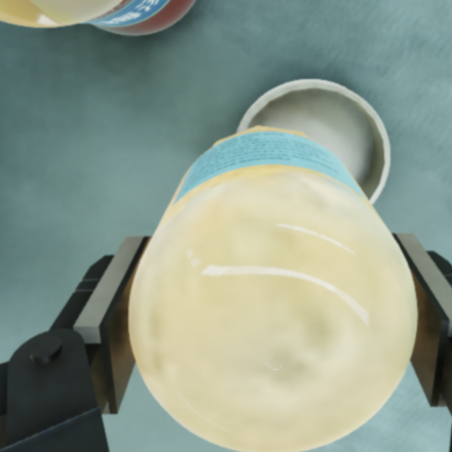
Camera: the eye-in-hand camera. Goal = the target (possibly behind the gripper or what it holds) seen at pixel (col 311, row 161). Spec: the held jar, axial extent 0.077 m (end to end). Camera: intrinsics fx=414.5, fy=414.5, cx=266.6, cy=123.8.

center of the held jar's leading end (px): (267, 205)
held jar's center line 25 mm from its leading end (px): (268, 236)
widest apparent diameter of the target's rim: 147 px
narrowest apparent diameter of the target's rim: 139 px
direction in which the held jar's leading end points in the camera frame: [-0.02, -0.21, 0.98]
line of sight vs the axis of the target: 18.3 deg
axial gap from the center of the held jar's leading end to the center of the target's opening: 24.4 mm
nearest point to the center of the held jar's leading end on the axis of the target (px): (319, 179)
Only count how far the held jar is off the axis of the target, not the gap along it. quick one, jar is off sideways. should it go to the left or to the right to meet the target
to the right
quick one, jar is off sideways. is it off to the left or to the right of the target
to the left
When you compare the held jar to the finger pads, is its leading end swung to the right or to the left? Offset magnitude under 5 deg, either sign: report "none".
none
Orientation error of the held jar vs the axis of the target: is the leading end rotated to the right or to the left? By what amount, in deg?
0.2 deg left
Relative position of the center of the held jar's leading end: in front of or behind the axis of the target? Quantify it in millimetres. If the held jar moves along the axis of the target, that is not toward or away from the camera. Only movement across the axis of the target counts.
5.8 mm behind
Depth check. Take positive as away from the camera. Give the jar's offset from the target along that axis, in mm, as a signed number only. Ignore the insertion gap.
+5.8
